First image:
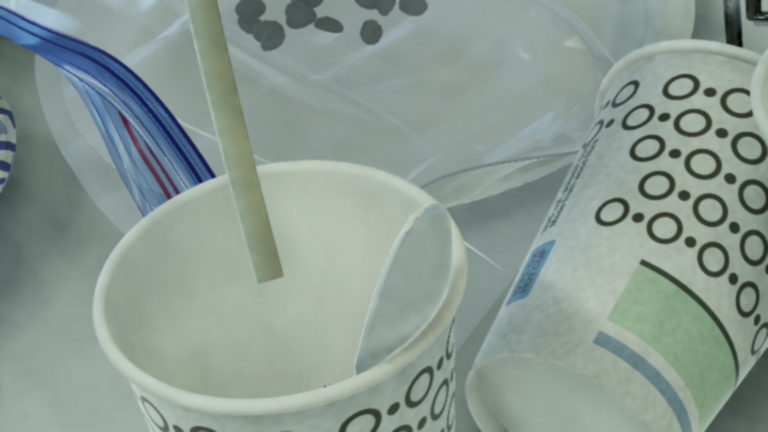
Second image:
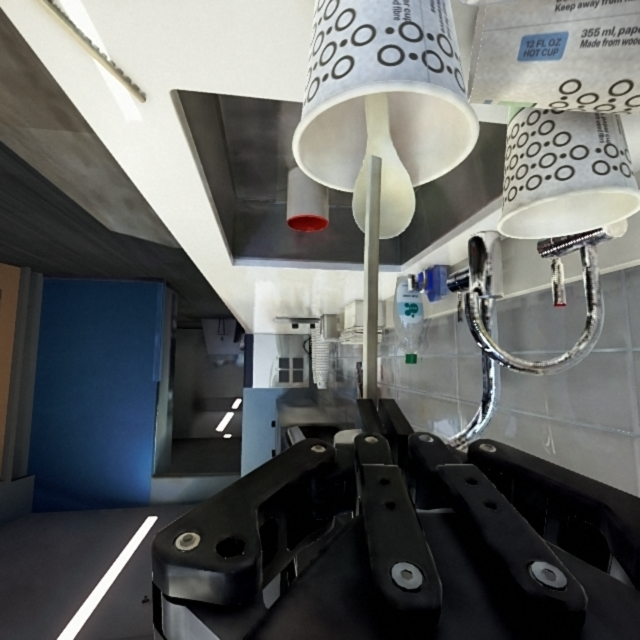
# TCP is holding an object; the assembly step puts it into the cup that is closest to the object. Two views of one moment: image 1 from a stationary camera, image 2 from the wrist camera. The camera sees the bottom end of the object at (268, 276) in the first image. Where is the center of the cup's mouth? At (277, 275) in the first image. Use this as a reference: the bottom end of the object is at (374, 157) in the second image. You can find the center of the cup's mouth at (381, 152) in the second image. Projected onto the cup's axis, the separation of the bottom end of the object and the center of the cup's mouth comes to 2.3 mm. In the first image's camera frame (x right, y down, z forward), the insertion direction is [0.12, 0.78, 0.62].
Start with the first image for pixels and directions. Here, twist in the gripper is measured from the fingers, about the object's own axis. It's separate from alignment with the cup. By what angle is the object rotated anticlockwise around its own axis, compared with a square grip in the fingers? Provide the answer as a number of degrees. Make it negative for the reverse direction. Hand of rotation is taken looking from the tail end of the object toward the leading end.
-27
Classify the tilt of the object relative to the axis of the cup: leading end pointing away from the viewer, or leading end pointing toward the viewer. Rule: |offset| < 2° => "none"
none
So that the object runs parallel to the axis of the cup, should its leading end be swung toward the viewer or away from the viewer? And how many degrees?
1° toward
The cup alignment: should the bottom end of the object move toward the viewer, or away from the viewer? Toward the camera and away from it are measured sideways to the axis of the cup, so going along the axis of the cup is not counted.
away
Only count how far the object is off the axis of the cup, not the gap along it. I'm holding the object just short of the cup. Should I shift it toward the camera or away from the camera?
I should shift it away from the camera.
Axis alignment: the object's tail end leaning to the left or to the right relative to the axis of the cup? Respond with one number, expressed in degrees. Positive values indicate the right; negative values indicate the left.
0
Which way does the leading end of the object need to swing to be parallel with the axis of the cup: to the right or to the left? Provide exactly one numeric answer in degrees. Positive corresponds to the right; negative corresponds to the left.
0
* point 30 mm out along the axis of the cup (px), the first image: (257, 174)
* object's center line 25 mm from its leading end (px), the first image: (251, 193)
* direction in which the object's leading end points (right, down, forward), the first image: [0.12, 0.76, 0.63]
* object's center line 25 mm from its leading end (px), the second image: (374, 206)
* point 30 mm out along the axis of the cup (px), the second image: (382, 210)
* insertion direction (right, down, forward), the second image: [0.00, -0.99, 0.11]
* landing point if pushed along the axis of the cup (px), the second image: (374, 153)
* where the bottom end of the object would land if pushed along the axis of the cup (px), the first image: (270, 283)
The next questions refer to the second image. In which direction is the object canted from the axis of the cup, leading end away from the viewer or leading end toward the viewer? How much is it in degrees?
1° toward
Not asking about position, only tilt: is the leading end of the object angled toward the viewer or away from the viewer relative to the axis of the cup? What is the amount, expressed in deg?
1° toward
